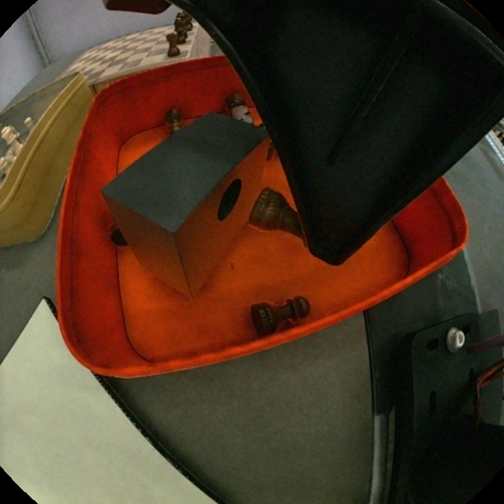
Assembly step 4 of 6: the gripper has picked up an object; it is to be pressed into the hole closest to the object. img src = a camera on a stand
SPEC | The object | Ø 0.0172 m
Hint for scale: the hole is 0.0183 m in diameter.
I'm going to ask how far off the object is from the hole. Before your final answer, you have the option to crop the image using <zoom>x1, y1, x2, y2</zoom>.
<zoom>190, 140, 320, 270</zoom>
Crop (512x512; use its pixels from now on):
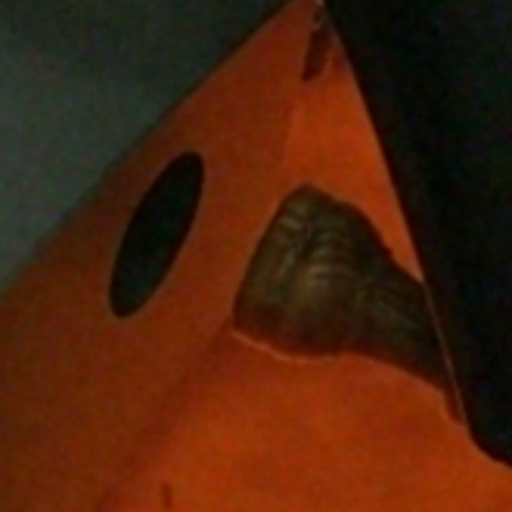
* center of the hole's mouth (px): (158, 235)
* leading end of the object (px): (269, 258)
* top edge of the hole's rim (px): (198, 152)
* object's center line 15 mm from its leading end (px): (403, 324)
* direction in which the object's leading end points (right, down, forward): [-0.88, -0.46, 0.13]
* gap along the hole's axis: 10 mm
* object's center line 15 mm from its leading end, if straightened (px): (404, 323)
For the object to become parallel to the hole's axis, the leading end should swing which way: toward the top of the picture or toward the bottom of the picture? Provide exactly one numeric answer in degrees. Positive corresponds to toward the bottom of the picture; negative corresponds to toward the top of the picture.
0
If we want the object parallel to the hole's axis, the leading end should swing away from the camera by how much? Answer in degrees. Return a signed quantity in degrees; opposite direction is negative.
0
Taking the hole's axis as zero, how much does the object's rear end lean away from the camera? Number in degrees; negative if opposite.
0
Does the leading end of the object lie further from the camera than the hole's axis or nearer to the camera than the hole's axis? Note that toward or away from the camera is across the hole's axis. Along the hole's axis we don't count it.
further
